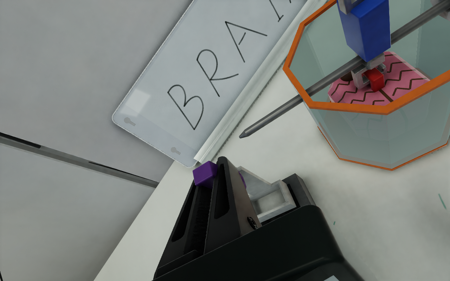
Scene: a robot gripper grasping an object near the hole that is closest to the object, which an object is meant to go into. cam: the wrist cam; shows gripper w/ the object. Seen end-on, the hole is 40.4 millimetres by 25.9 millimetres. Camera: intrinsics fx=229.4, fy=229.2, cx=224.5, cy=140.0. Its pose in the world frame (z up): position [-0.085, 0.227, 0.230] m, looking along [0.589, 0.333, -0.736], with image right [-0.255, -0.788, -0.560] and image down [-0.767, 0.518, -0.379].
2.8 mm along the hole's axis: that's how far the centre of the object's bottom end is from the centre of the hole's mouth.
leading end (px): [273, 203]
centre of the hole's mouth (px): [275, 204]
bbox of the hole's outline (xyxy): [253, 182, 301, 227]
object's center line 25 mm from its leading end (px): [261, 198]
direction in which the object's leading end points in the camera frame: [0.55, 0.37, 0.75]
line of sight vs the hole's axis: 24.4°
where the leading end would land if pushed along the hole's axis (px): [274, 203]
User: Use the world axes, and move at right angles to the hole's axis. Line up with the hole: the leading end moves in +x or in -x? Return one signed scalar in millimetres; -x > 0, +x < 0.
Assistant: 1.6
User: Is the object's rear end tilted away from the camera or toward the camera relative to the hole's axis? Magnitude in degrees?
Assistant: toward, 0.8°
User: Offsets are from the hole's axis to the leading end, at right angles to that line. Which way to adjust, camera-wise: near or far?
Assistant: Near.
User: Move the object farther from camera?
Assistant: No
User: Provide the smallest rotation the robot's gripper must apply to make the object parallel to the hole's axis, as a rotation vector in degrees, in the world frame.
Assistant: [0, 1, 0]
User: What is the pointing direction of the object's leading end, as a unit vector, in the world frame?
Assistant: [0.01, 0.01, -1.00]
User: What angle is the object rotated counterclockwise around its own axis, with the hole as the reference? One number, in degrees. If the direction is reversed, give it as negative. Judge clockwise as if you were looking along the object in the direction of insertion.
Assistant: -1.1
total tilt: 0.9°
